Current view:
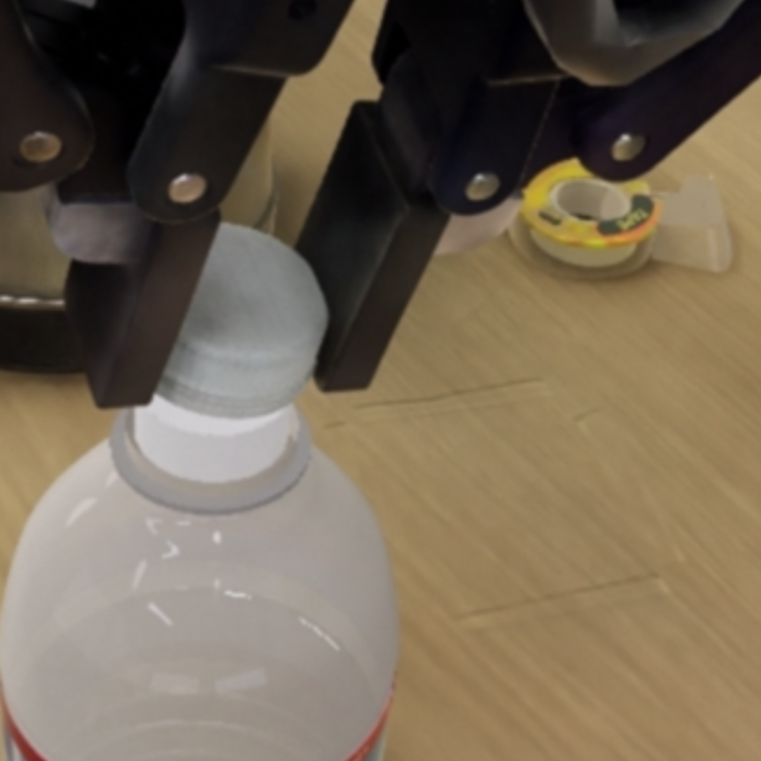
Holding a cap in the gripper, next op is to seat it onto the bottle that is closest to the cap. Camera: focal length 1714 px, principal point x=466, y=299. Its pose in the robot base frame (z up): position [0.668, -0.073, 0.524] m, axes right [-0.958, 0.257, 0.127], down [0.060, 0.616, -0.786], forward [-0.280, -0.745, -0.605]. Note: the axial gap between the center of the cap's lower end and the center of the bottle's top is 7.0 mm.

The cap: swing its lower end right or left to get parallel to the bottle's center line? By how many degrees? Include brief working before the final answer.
Lower end at x=215, y=344
10 mm back along its center line: x=233, y=293
If it were straight, that would be at x=218, y=287
The difference has a component of 14.5 px right
At about 7.42 px/mm, that's 14.5 / 7.42 = 2.0 mm
Its top leans asin(2.0 / 10) = 12° that way, so its lower end points left
So: Right, 12 deg
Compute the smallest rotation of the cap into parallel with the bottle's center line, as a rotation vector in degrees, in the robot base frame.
[7, 10, 0]
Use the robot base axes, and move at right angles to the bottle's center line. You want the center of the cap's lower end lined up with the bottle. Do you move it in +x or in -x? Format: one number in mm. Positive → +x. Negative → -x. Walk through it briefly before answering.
Move right ≈ 0.1 mm, along [-0.98, 0.18, 0.00]
Move away from the camera ≈ -0.1 mm, along [-0.18, -0.98, 0.00]
x: 0.1 × -0.98 + -0.1 × -0.18 = -0.1 mm
So: -0.1
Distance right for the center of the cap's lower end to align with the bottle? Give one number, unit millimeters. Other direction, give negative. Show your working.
Lower end at x=215, y=344, bottle at x=214, y=382
Gap along the axis ≈ 7.0 mm
Pushed straight on, it lands at x=214, y=381
Its miss has a component of 0.8 px left
Scale that way ≈ 7.11 px/mm
Offset = 0.8 / 7.11 = 0.1 mm
So: 0.1
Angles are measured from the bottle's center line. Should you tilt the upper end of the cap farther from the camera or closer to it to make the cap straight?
farther
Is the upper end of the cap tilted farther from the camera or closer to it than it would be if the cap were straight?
closer
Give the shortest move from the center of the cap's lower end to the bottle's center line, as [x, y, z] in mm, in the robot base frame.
[-0.1, 0.1, 0.0]
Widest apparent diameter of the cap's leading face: 203 px
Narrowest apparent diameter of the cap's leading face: 139 px
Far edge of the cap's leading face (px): x=221, y=276
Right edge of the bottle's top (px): x=293, y=385
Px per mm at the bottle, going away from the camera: 4.6
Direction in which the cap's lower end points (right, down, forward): [-0.33, 0.70, 0.63]
